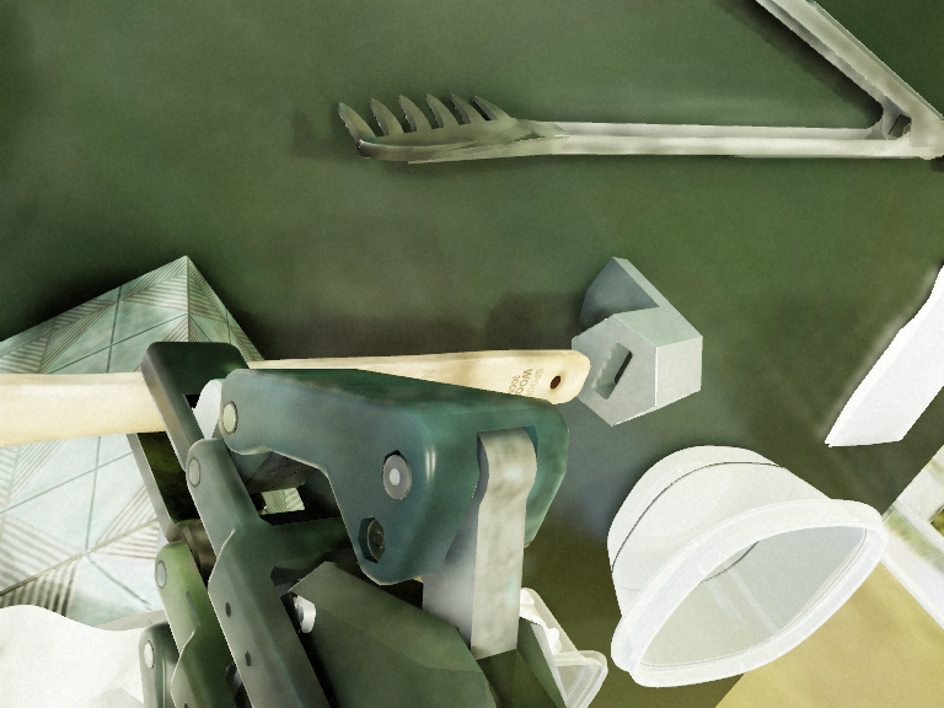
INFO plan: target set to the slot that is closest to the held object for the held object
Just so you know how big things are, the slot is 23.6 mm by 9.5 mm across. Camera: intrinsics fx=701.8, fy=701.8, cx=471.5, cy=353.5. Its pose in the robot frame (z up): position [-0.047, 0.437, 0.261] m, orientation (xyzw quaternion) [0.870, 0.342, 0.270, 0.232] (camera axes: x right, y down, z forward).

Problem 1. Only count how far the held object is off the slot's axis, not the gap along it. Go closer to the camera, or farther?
Closer.
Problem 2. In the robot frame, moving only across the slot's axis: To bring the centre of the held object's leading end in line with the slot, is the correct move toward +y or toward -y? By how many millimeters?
10.1 mm +y
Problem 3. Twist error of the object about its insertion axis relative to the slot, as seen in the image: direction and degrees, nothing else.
counterclockwise 8°
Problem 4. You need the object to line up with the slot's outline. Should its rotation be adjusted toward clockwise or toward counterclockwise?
It should be adjusted toward clockwise.
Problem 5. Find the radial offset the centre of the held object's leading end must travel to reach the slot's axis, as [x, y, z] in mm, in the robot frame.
[-0.7, 10.1, 8.9]
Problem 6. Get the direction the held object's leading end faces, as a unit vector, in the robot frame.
[0.87, 0.35, -0.34]
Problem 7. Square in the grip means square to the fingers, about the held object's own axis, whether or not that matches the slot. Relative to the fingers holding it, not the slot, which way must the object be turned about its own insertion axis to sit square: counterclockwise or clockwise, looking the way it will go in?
Clockwise
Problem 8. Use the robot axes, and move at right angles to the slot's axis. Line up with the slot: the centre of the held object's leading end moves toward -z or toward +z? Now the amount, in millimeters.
8.9 mm +z
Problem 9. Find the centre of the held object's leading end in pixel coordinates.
(580, 375)
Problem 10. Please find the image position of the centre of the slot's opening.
(611, 371)
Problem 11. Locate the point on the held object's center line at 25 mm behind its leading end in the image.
(542, 378)
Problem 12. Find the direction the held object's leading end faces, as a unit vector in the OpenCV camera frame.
[0.69, -0.02, 0.72]
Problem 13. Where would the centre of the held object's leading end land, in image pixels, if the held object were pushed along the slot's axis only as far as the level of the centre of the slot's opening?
(583, 374)
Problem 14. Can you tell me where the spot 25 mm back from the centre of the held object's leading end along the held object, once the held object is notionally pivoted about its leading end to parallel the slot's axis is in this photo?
(543, 385)
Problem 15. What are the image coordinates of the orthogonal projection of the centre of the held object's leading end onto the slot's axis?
(608, 371)
